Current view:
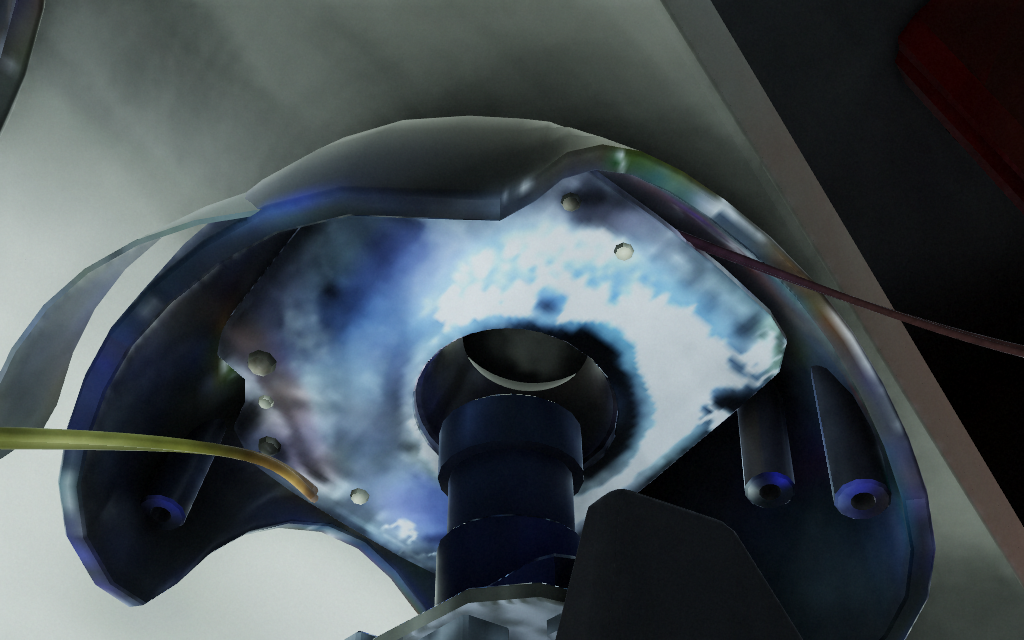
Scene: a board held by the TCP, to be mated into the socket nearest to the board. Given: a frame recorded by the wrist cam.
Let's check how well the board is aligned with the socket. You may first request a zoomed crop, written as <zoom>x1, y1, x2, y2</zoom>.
<zoom>310, 200, 750, 640</zoom>
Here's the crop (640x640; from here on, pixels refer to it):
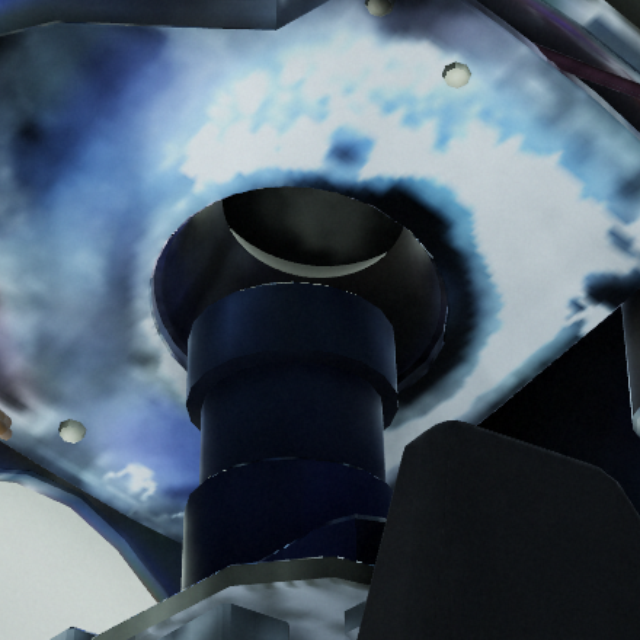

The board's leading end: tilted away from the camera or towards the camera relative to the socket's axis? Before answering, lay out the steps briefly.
If it were straight, the board would be seen about 41° from end-on
It's seen about 57° from end-on
Its tail end leans 57 - 41 = 16° away from the camera, so its leading end points towards the camera
Answer: Towards

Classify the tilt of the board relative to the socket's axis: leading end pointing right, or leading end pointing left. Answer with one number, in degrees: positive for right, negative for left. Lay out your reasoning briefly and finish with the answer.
Leading end at [291, 336]
20 mm back along its center line: [293, 572]
If it were straight, that would be at [262, 527]
The difference has a component of 37.9 px right
At about 14.29 px/mm, that's 37.9 / 14.29 = 2.7 mm
Its tail end leans asin(2.7 / 20) = 8° that way, so its leading end points left
Answer: -8

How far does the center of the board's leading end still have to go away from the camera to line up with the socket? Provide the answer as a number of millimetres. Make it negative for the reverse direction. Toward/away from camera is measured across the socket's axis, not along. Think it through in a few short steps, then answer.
Leading end at [291, 336], socket at [298, 308]
Gap along the axis ≈ 3.3 mm
Pushed straight in, it lands at [295, 309]
Its miss has a component of 1.2 px away from the camera
Scale that way ≈ 9.51 px/mm
Offset = 1.2 / 9.51 = 0.1 mm
Answer: -0.1
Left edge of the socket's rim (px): [150, 286]
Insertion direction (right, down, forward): [0.10, -0.58, 0.81]
